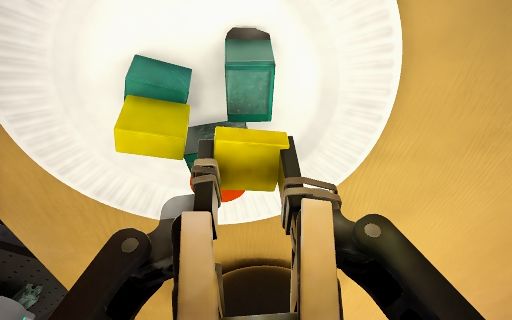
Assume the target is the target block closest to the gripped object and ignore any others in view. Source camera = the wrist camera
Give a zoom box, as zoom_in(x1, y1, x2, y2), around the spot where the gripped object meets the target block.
zoom_in(160, 30, 360, 230)
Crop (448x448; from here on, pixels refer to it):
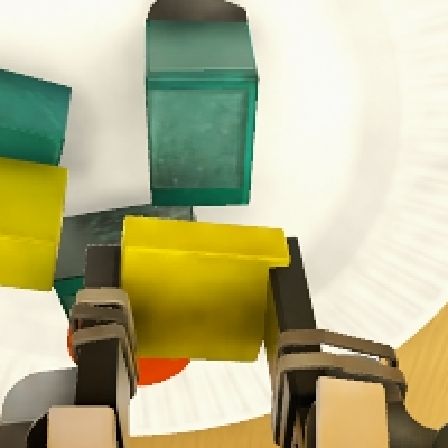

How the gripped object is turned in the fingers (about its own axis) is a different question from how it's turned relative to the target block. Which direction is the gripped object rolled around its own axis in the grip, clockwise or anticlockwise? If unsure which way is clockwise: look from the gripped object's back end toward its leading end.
Clockwise

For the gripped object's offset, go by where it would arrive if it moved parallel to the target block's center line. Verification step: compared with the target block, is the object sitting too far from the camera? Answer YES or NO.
YES

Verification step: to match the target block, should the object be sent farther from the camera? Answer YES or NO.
NO

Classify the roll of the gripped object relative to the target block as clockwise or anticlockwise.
Clockwise

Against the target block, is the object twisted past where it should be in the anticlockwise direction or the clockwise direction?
clockwise

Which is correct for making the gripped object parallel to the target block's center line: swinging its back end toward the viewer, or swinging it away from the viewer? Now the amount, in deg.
Toward, 1°

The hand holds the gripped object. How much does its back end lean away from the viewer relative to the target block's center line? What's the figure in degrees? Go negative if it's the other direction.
1

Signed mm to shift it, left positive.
-4 mm

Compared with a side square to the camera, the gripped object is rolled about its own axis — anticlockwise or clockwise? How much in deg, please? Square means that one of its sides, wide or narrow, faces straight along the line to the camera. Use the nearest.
Clockwise, 12°

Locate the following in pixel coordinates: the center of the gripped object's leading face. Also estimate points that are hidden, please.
[193, 277]

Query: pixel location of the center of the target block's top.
[201, 148]

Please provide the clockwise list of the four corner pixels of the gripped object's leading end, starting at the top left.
[124, 213], [284, 226], [251, 330], [113, 323]

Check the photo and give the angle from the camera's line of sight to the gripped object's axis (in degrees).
46°

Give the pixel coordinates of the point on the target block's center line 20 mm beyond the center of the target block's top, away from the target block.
[206, 203]

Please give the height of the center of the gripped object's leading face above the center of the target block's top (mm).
32 mm

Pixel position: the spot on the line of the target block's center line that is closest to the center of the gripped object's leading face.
[209, 240]

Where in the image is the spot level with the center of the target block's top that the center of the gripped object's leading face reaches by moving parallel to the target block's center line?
[188, 184]
